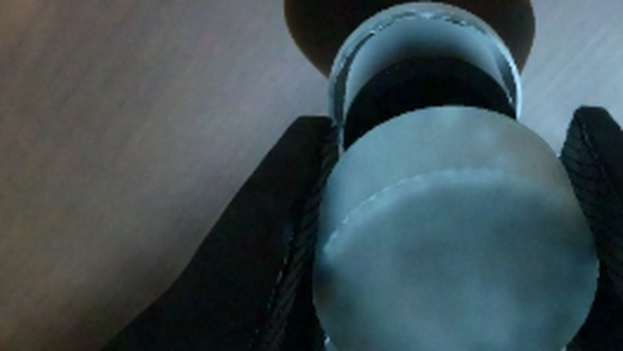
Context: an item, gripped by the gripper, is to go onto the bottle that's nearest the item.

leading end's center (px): [448, 222]
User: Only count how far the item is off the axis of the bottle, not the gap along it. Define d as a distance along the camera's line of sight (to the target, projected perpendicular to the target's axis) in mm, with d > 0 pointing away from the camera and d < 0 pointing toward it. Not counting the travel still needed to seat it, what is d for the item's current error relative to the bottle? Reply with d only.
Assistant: 2
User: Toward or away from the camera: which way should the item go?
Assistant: Toward the camera
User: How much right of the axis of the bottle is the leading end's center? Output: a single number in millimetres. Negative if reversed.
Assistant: 0
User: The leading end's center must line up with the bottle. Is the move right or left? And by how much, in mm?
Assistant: 0 mm
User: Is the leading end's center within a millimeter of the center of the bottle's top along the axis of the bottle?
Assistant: no
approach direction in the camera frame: [-0.11, -0.48, 0.87]
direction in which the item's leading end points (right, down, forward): [-0.10, -0.49, 0.87]
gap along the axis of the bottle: 17 mm
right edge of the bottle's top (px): [520, 127]
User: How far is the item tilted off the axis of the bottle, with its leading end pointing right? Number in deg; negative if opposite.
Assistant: 1
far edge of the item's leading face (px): [463, 318]
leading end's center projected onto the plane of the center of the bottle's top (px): [437, 155]
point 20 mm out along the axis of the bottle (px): [444, 218]
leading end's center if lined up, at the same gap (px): [442, 206]
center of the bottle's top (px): [431, 141]
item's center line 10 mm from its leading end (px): [455, 273]
